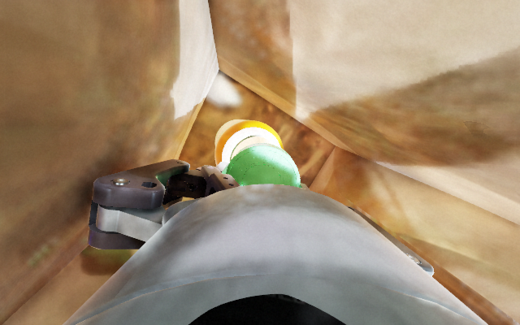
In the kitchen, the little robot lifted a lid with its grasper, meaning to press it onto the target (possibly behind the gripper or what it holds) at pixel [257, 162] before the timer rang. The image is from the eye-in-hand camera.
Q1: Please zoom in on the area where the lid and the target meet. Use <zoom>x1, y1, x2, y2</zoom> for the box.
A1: <zoom>220, 120, 340, 240</zoom>
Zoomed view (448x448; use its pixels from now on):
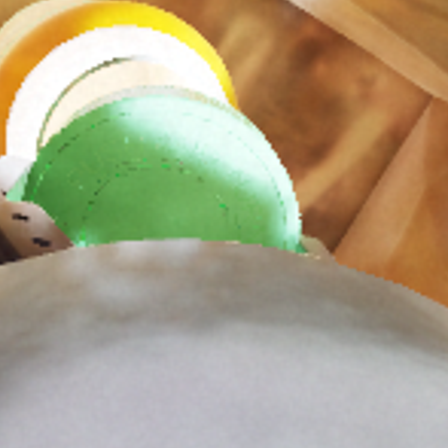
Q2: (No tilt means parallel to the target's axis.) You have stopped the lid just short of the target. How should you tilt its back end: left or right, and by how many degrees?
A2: Right, 14°
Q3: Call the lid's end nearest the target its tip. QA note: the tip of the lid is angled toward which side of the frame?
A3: Right
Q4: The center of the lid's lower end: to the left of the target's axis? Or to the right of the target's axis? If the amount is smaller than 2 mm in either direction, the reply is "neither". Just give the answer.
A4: neither
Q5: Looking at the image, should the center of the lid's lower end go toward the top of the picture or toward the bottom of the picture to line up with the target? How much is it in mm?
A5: Up, 11 mm
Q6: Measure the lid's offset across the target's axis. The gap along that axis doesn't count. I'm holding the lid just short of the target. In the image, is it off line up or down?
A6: down
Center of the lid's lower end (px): [156, 214]
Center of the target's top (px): [138, 158]
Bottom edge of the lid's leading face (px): [156, 333]
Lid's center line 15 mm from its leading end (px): [156, 234]
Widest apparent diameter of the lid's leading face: 261 px
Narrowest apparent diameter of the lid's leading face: 247 px
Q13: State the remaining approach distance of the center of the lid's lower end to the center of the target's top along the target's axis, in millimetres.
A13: Hard to tell at this size: about 13 to 34 mm. A closer look would settle it.
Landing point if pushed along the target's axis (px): [139, 192]
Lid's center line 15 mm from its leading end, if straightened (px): [170, 232]
